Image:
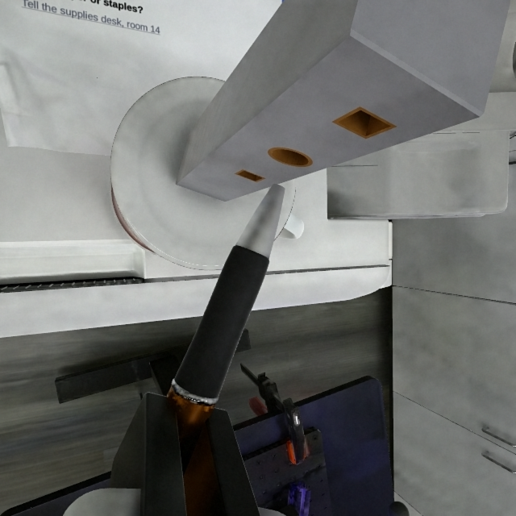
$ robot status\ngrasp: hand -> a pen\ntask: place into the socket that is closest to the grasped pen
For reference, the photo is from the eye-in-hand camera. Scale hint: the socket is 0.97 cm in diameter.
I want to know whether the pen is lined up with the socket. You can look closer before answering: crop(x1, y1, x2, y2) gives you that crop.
crop(200, 120, 380, 300)
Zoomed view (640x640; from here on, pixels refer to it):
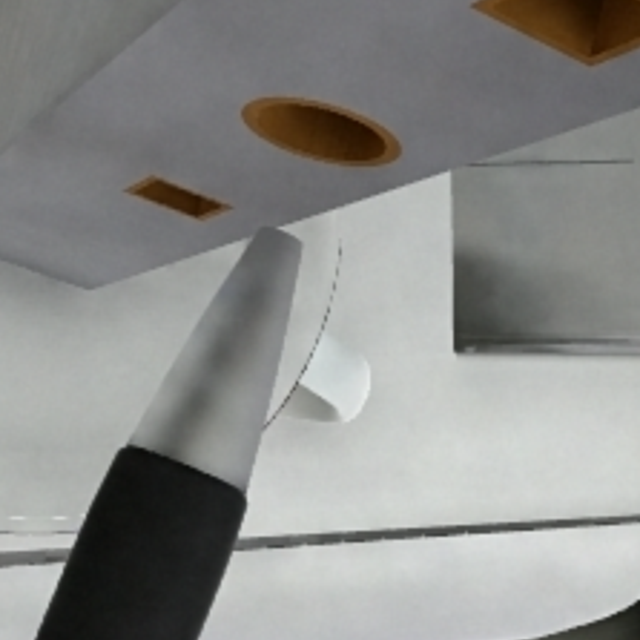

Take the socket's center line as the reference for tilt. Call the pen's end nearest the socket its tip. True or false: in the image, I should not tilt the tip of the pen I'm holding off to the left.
False

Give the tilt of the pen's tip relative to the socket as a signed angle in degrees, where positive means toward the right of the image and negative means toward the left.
+7.3°
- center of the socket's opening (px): (320, 133)
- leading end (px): (281, 237)
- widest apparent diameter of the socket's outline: 134 px
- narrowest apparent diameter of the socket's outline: 47 px
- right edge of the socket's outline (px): (385, 150)
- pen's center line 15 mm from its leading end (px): (202, 428)
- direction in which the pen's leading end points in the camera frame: [0.38, -0.92, 0.06]
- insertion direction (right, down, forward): [0.26, -0.96, 0.06]
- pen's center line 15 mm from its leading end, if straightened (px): (227, 437)
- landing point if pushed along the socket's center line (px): (309, 132)
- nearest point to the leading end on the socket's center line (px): (292, 238)
